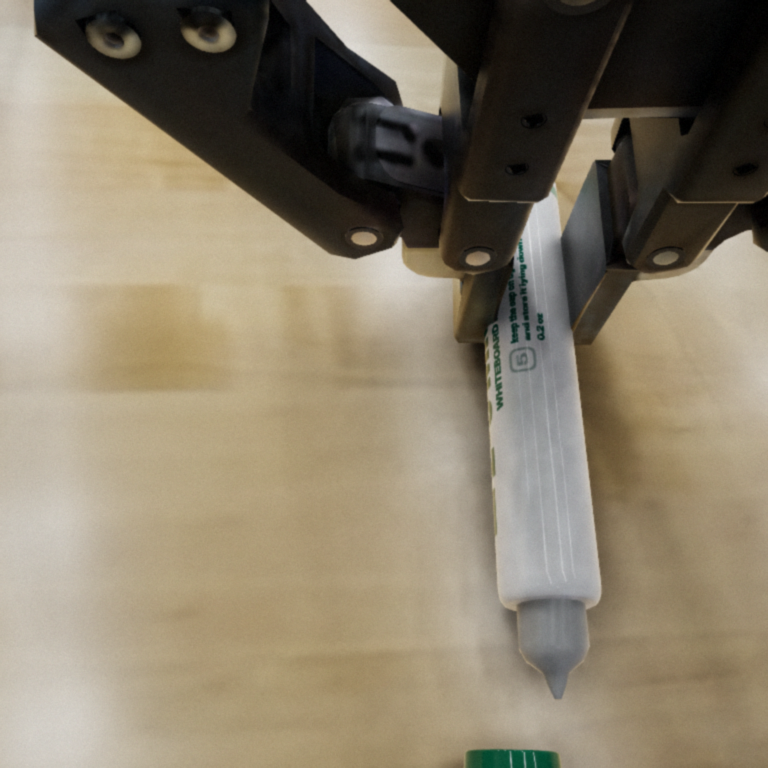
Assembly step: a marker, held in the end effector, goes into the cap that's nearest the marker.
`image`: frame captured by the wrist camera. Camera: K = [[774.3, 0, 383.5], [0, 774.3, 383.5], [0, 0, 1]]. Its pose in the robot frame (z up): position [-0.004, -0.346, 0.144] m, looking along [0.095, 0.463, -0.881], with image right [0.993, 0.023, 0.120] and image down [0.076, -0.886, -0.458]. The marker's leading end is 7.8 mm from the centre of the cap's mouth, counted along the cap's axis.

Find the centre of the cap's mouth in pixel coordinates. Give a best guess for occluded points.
[511, 751]
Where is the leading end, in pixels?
[558, 699]
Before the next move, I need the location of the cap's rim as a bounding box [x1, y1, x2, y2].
[469, 749, 554, 753]
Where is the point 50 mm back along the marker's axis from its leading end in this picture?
[535, 420]
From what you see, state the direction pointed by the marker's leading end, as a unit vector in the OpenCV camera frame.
[-0.01, 0.89, -0.46]
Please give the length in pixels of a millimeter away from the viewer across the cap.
0.4
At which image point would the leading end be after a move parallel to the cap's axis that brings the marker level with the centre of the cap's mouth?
[562, 752]
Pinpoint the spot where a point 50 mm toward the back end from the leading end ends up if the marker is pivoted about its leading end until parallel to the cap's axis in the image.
[536, 421]
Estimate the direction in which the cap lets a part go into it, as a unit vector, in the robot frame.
[0.00, -1.00, 0.00]
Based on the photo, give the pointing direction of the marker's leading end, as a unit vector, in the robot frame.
[0.01, -1.00, -0.01]
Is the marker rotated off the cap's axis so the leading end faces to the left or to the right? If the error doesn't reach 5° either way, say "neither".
neither
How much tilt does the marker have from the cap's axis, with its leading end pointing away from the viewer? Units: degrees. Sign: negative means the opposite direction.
1
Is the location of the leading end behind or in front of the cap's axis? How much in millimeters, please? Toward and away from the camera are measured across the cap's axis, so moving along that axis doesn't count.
Unclear from this view: somewhere between 7.0 mm in front and 5.0 mm behind. A closer look or another angle would help.
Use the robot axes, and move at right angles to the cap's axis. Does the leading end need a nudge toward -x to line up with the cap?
Yes
